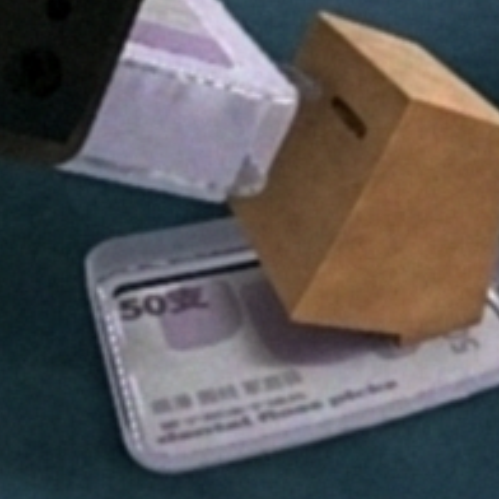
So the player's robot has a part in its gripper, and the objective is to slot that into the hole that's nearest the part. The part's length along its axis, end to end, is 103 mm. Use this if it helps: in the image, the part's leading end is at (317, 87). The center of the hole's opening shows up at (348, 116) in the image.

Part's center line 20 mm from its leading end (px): (222, 61)
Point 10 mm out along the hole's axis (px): (301, 103)
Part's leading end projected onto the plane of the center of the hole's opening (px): (325, 89)
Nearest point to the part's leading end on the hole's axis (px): (340, 114)
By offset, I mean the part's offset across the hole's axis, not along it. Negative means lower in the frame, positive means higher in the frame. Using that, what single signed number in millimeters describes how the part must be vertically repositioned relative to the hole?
-4 mm
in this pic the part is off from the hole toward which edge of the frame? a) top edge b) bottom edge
a
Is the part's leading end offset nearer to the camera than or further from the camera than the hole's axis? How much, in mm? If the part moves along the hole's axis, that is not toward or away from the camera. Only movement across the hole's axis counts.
9 mm further
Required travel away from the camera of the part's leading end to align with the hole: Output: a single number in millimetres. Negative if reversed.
-9
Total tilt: 0.9°
